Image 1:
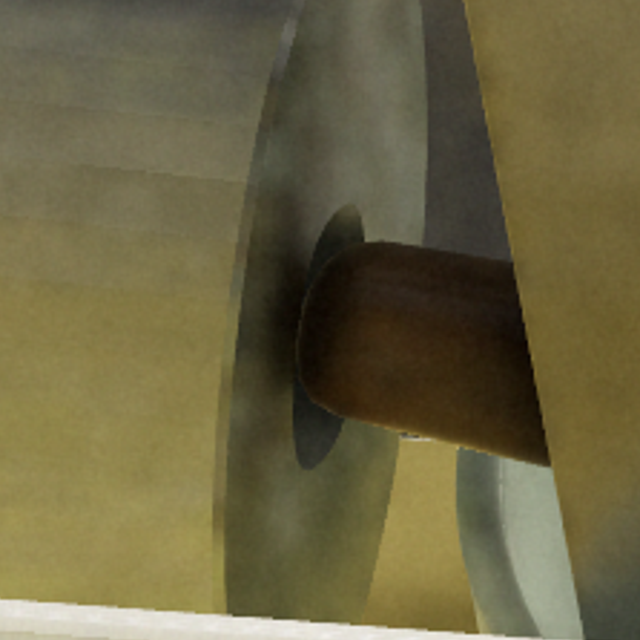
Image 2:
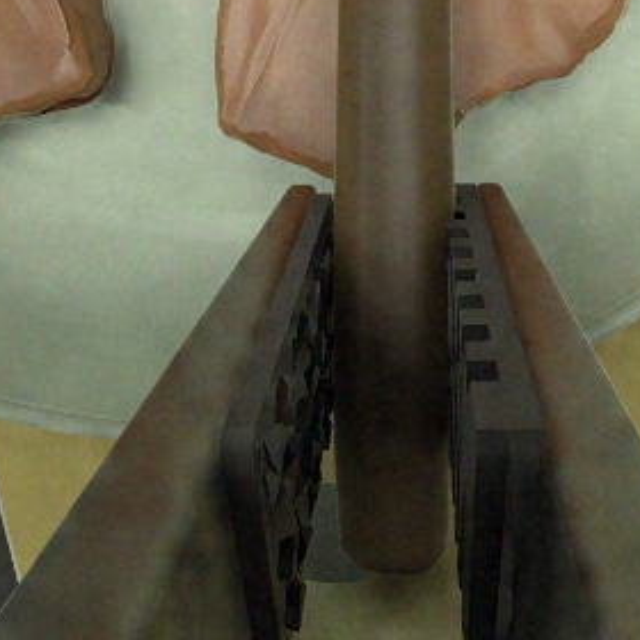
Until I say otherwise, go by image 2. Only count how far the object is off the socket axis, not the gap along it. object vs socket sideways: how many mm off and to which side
7.9 mm, right
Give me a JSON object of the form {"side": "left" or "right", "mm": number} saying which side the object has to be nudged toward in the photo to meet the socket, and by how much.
{"side": "left", "mm": 7.9}
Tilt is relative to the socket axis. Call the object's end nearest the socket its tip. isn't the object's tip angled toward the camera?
yes
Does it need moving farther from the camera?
Yes.
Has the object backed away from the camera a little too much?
No
